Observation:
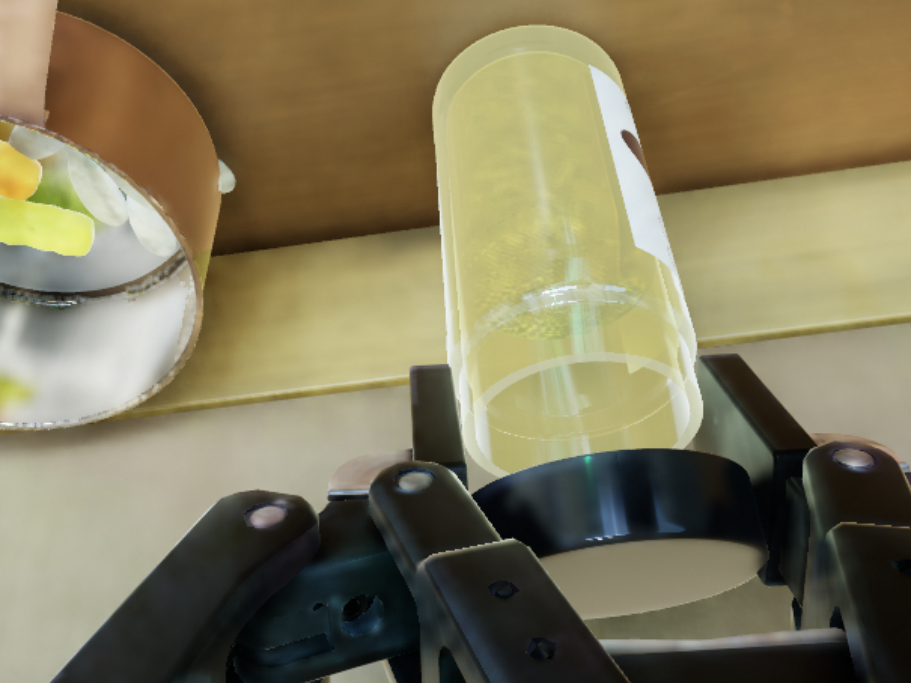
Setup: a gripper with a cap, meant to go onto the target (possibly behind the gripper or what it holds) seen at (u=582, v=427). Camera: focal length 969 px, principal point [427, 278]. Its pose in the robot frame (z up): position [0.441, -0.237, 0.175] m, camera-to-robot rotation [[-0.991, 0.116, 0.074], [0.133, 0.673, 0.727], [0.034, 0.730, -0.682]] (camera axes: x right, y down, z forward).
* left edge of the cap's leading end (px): [456, 524]

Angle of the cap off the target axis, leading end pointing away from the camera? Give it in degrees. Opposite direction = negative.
-11

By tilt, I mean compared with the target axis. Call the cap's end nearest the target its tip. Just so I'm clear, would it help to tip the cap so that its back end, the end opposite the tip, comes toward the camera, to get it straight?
Yes
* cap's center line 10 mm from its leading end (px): [612, 570]

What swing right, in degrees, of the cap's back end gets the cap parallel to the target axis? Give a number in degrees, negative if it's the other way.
0

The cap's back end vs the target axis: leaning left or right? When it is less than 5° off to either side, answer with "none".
none

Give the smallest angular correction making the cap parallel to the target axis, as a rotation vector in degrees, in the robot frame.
[11, 1, 0]

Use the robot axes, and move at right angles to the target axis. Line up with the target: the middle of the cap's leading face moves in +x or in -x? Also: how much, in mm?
0.7 mm +x
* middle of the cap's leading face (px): [600, 503]
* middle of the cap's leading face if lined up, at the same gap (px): [595, 504]

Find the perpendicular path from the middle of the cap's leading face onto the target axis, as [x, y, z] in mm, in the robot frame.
[0.7, 0.0, 0.0]
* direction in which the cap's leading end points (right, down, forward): [-0.08, -0.85, 0.53]

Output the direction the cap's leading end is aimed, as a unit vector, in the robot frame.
[0.02, -0.20, -0.98]
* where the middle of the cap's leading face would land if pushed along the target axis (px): [586, 426]
